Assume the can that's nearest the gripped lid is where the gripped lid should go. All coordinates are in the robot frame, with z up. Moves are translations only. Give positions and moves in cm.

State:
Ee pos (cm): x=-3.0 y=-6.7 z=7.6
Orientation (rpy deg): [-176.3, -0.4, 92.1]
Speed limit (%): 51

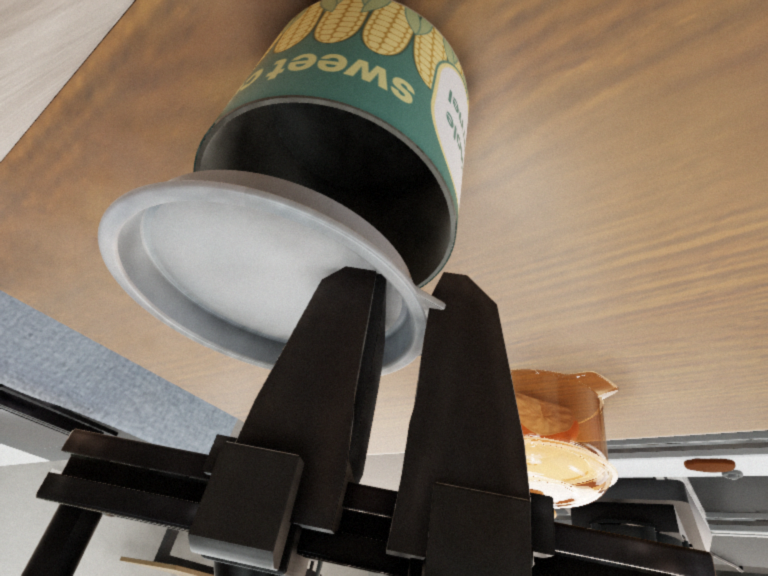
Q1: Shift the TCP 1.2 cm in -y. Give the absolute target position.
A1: x=-3.0 y=-7.9 z=7.6
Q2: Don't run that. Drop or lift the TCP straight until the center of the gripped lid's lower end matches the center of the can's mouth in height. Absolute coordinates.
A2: x=-3.0 y=-6.7 z=5.6
